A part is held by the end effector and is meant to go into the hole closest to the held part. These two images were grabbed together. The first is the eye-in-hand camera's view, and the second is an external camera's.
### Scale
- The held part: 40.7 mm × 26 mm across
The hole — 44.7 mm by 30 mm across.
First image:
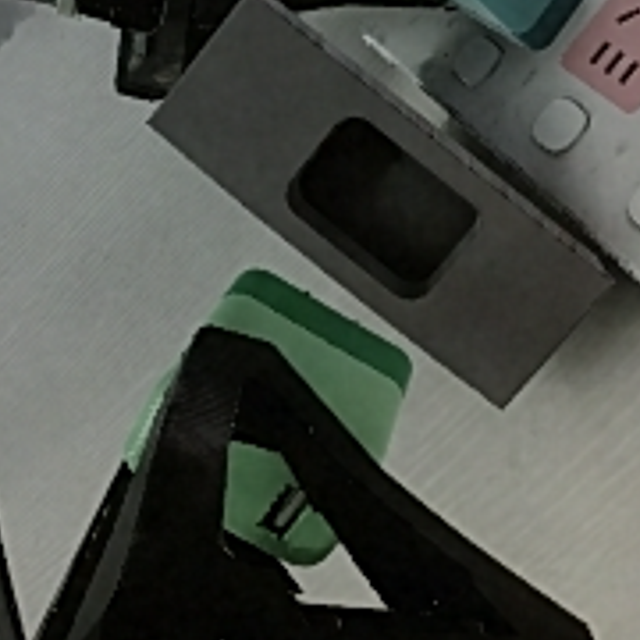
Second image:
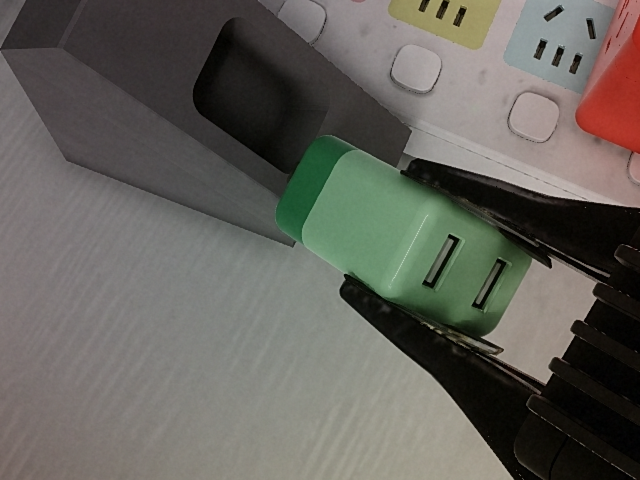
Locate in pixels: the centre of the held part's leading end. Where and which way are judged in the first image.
[327, 313]

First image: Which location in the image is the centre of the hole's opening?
[382, 209]

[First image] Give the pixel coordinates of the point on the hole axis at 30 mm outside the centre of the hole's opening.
[371, 230]

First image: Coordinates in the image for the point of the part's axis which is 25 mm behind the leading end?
[297, 373]

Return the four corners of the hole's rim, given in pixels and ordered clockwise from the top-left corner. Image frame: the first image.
[350, 106], [490, 219], [414, 310], [275, 198]

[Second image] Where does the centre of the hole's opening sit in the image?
[265, 97]

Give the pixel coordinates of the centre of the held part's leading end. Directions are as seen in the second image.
[309, 180]

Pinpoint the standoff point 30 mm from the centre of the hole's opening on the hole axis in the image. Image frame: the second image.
[335, 100]

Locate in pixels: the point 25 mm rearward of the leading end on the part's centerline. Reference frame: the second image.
[366, 214]

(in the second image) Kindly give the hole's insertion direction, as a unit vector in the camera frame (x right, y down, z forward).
[-0.65, -0.12, 0.75]

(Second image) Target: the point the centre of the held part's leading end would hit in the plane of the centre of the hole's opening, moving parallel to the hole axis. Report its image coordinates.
[245, 172]

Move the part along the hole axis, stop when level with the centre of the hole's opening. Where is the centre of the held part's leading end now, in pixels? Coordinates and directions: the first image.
[343, 285]

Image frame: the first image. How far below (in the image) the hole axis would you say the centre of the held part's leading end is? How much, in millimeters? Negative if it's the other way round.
20

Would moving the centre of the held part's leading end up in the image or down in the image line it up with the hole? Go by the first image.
up

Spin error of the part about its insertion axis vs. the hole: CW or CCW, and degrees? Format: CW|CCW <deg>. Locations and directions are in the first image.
CCW 7.9

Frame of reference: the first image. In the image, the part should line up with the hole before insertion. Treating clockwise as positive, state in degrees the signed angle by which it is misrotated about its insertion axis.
-7.9°

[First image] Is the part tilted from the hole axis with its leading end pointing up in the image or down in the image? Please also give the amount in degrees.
up, 14.2°

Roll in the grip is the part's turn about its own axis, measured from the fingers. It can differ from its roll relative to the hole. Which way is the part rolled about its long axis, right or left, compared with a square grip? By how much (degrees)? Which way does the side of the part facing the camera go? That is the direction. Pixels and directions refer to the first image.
left, 2.5°

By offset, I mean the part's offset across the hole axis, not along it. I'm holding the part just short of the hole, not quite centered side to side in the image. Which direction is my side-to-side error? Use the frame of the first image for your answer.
Leftward.

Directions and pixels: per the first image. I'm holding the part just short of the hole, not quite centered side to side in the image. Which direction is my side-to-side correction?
Rightward.

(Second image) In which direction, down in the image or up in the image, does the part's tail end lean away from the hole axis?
down

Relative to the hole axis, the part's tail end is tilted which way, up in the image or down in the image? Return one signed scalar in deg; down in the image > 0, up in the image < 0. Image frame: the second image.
15.3
